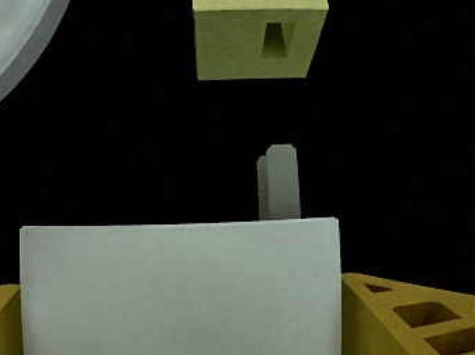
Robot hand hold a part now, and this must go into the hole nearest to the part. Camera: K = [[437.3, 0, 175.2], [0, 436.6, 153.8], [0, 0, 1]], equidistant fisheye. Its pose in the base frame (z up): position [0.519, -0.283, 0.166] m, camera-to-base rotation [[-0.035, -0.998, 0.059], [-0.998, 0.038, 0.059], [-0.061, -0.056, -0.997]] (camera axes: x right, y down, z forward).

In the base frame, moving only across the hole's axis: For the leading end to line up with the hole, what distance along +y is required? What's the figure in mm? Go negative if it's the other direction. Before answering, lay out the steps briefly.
Move right ≈ 4.4 mm, along [0.07, -0.98, 0.19]
Move farther from the camera ≈ 0.5 mm, along [-0.33, -0.20, -0.92]
y: 4.4 × -0.98 + 0.5 × -0.2 = -4.4 mm
Answer: -4.4
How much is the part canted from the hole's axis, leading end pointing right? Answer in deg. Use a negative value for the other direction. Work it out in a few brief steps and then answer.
Leading end at (274, 151)
30 mm back along its center line: (281, 284)
If it were straight, that would be at (285, 285)
The difference has a component of 5.7 px left
At about 4.66 px/mm, that's 5.7 / 4.66 = 1.2 mm
Its rear end leans asin(1.2 / 30) = 2° that way, so its leading end points right
Answer: +2
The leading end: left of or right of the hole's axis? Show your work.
Leading end at (274, 151), hole at (277, 41)
Gap along the axis ≈ 30.4 mm
Pushed straight in, it lands at (260, 42)
Its miss has a component of 16.9 px left
Scale that way ≈ 3.84 px/mm
Offset = 16.9 / 3.84 = 4.4 mm
Answer: Left
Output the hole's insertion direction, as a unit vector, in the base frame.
[0.94, 0.00, -0.33]
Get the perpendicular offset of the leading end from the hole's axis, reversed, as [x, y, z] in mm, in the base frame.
[0.1, -4.4, 0.4]
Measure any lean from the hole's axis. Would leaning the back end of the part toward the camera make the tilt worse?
No
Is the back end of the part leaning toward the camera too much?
No
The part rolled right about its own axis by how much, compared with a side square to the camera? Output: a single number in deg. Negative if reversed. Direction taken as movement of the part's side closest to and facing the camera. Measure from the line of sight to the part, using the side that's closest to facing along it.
+12
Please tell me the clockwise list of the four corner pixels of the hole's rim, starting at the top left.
(266, 22), (296, 22), (287, 58), (260, 58)
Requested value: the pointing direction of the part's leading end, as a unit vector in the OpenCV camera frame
[-0.03, -0.98, 0.19]
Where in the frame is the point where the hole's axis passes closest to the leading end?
(293, 149)
